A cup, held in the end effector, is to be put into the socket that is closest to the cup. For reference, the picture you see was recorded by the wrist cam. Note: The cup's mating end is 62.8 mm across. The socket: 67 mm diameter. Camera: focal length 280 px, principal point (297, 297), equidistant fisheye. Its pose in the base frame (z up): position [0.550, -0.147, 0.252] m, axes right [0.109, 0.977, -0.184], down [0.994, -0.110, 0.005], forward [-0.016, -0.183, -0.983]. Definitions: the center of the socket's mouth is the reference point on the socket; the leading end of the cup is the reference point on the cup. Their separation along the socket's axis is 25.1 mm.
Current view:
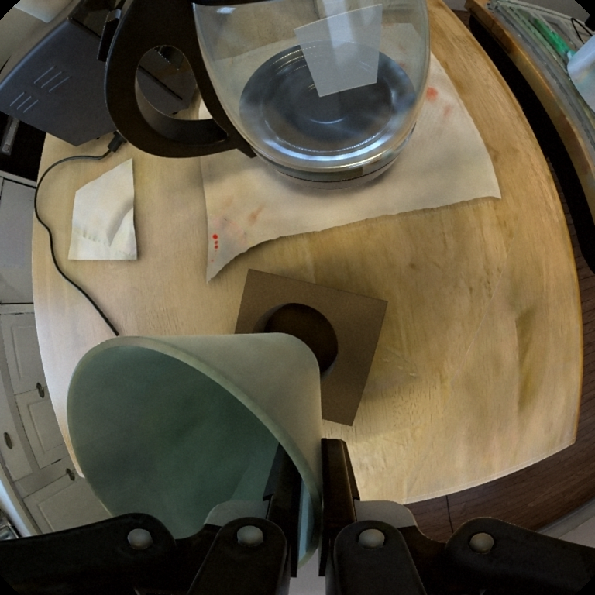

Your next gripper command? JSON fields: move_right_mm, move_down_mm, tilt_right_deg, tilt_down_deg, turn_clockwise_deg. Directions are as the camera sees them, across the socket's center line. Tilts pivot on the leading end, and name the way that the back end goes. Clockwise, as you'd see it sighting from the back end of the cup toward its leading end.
{"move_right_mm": 4.1, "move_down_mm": -12.4, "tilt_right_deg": 0, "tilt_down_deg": -1, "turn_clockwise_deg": 0}

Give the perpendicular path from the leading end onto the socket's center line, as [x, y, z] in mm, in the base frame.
[-11.8, 5.5, 0.0]

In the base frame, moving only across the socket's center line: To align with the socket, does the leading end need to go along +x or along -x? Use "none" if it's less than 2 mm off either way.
-x

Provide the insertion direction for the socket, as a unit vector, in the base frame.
[0.00, 0.00, -1.00]

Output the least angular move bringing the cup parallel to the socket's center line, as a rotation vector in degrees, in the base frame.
[-1, -1, 0]
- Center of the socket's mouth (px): (292, 347)
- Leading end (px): (279, 372)
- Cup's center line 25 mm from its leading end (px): (268, 384)
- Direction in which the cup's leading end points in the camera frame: [0.19, -0.02, 0.98]
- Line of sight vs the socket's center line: 16°
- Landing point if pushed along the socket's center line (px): (287, 363)
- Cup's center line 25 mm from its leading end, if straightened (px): (268, 383)
